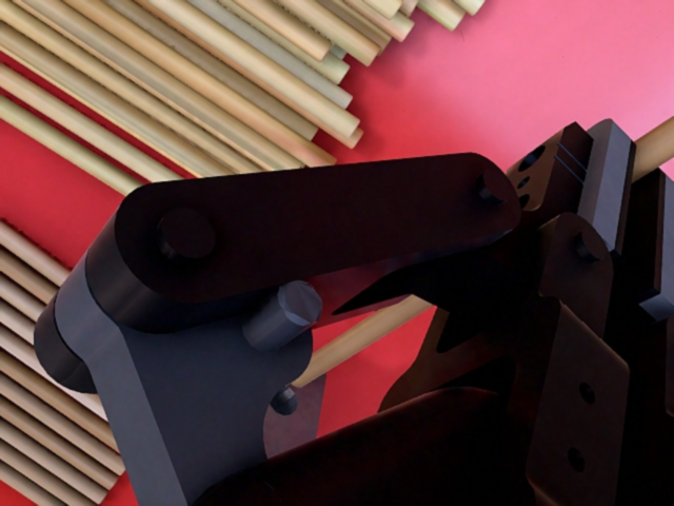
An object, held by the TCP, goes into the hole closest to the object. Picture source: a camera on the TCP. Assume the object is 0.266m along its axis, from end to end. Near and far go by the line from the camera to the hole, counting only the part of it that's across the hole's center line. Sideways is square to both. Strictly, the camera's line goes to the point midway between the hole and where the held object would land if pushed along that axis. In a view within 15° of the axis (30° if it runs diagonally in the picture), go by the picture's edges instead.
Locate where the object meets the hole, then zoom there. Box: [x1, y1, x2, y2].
[250, 330, 360, 440]
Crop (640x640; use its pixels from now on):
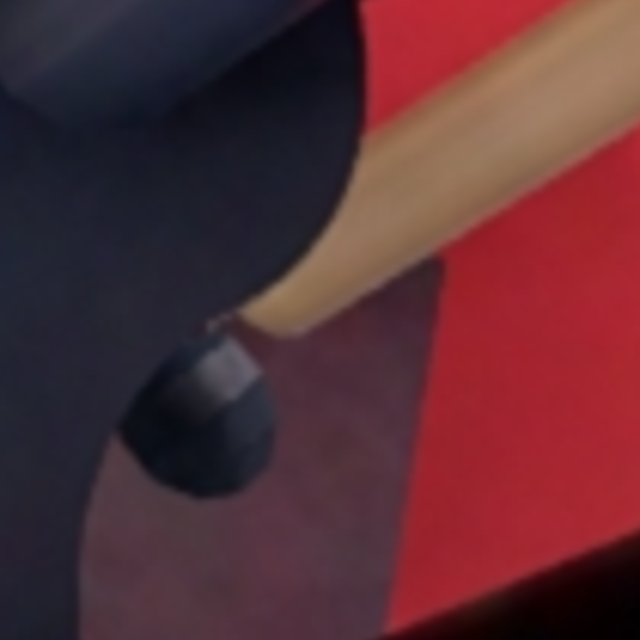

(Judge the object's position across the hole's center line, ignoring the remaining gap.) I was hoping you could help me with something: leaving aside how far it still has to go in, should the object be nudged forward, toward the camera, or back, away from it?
forward

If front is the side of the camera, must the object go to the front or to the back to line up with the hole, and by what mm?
To the front, 7.1 mm.
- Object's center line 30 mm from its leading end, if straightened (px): (576, 19)
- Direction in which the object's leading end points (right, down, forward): [-0.57, 0.46, 0.68]
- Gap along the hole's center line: 2.5 mm
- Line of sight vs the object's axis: 39°

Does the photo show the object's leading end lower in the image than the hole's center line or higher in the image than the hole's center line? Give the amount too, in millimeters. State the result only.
Higher, 2.7 mm

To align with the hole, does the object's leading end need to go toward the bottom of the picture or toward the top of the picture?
Down
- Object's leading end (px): (268, 278)
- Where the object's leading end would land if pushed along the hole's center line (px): (245, 297)
